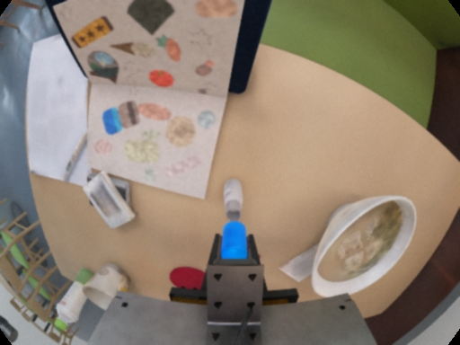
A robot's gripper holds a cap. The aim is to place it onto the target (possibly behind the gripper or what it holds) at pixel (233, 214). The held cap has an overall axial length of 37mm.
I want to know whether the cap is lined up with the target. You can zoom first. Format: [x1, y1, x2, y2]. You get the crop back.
[190, 170, 290, 270]
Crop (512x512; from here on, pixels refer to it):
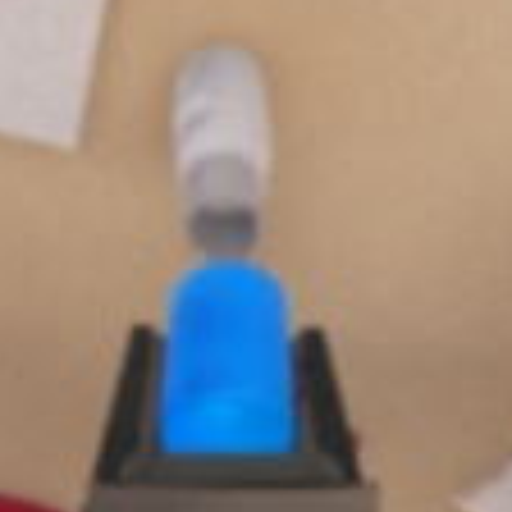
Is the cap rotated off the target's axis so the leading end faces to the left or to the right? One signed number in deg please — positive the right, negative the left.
+1
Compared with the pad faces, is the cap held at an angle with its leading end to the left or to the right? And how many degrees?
0 deg
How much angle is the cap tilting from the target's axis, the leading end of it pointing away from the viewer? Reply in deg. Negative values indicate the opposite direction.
-3
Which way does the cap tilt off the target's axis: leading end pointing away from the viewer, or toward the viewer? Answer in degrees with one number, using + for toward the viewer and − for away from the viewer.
+3
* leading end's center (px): (228, 307)
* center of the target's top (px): (223, 229)
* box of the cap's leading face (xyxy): [169, 261, 286, 349]
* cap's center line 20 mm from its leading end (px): (227, 374)
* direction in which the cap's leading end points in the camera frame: [0.02, -0.39, 0.92]
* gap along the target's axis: 24.5 mm
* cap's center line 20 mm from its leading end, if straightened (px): (229, 370)
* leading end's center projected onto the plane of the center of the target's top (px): (226, 241)
